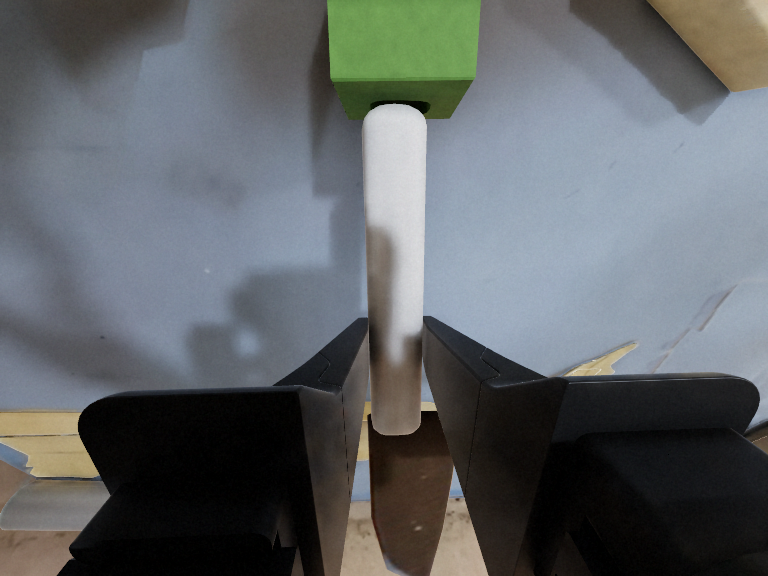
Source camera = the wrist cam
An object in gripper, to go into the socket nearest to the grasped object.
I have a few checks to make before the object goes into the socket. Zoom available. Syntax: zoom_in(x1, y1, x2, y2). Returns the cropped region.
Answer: zoom_in(240, 0, 590, 350)
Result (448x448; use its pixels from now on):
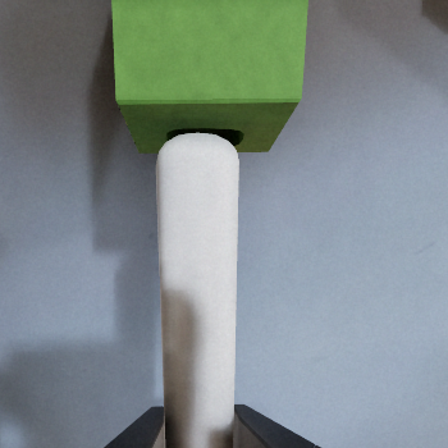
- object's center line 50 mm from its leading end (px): (197, 342)

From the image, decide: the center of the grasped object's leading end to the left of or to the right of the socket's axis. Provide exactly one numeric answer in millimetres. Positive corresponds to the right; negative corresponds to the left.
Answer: -1.9

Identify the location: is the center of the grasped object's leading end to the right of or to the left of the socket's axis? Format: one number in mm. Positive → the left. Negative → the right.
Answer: 1.9
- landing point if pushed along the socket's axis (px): (196, 122)
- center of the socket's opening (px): (204, 138)

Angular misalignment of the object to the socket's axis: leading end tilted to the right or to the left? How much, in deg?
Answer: left, 0.7°
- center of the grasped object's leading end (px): (196, 135)
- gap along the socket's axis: 2.7 mm
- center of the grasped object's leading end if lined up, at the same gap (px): (204, 150)

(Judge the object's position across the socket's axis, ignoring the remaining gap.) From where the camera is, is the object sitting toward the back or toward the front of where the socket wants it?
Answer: front

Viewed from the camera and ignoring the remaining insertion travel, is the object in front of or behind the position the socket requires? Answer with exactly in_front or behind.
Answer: in_front
